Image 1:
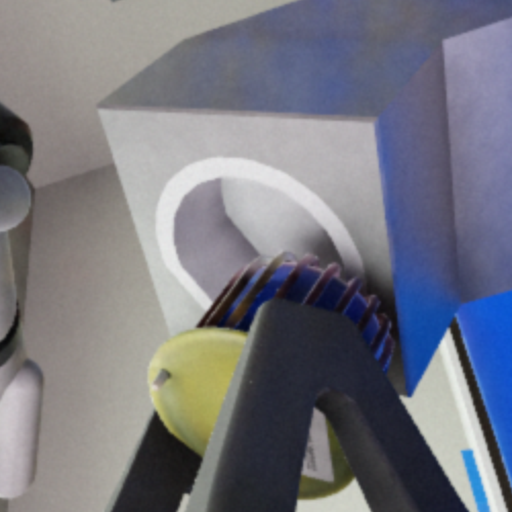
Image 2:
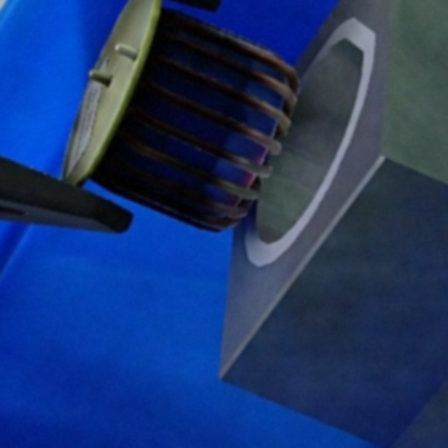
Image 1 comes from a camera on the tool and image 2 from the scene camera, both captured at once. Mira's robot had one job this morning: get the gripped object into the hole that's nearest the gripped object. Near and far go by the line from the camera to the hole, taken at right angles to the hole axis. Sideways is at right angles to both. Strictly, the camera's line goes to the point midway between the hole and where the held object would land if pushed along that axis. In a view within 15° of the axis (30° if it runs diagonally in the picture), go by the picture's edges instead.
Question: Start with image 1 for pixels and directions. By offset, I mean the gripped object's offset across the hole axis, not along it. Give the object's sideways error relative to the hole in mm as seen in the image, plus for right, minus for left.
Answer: +13.4 mm
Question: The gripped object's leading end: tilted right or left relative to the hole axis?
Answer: Left
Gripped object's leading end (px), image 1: (315, 314)
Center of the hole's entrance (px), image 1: (257, 264)
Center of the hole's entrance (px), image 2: (308, 137)
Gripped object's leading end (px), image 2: (265, 147)
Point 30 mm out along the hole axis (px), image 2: (130, 60)
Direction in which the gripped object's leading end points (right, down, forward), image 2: [0.92, 0.38, 0.14]
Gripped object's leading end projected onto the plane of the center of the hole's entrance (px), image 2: (277, 153)
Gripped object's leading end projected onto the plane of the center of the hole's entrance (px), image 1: (320, 307)
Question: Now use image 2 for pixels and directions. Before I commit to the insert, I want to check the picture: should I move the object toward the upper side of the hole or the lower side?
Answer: Move it toward the upper side in the picture.
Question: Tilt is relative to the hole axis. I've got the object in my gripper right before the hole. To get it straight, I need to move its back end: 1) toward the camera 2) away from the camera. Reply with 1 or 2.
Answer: 1
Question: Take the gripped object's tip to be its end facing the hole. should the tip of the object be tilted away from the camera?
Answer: yes
